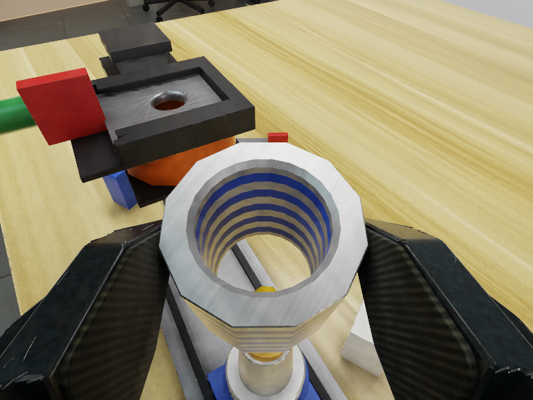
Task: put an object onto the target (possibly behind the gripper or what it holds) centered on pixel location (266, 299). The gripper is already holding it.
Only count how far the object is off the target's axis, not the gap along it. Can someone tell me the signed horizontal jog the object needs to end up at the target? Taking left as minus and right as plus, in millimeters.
+1 mm

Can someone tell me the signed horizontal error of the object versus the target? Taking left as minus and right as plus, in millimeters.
-1 mm

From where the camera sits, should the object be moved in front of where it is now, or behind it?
behind

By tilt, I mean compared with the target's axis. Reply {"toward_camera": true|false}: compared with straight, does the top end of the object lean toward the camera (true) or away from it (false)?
{"toward_camera": true}
